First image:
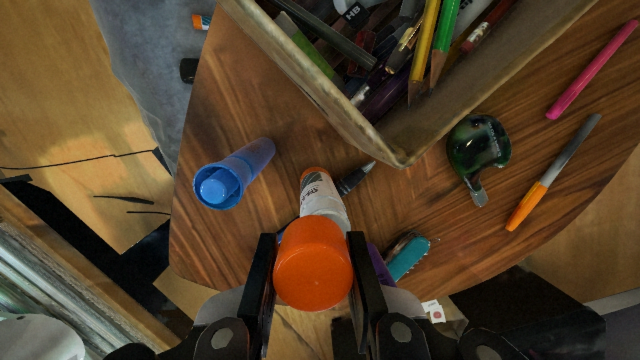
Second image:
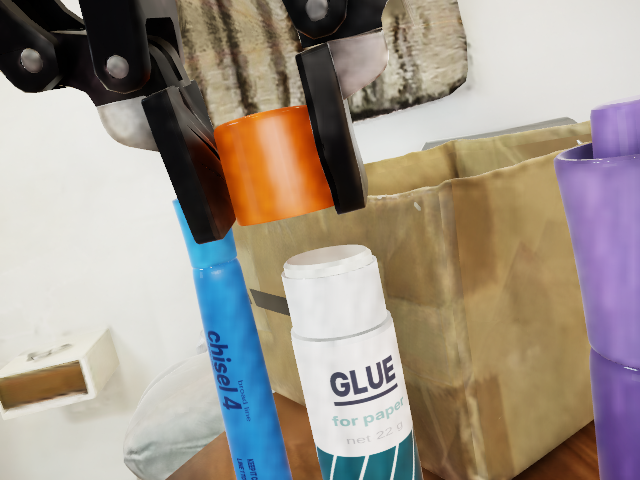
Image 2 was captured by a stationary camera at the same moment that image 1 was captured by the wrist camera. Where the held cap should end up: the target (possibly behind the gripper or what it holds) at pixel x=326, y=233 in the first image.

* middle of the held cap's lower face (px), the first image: (313, 243)
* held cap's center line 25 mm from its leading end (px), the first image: (315, 280)
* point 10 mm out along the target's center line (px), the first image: (329, 243)
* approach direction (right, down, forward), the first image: [-0.09, -0.26, 0.96]
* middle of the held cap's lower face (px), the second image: (290, 213)
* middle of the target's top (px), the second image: (325, 254)
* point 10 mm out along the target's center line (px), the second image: (317, 216)
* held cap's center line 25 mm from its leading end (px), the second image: (267, 117)
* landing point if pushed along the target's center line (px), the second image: (299, 257)
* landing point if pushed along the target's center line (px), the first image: (312, 231)
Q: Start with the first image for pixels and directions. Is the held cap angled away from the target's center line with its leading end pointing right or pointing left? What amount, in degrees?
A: right, 2°
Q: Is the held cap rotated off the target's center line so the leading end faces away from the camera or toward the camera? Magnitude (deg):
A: away, 2°
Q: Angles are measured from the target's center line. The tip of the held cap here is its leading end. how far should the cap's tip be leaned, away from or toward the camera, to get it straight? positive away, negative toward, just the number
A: -2°
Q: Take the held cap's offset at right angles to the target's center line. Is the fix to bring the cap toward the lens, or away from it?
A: Away from the lens, 2.6 mm.
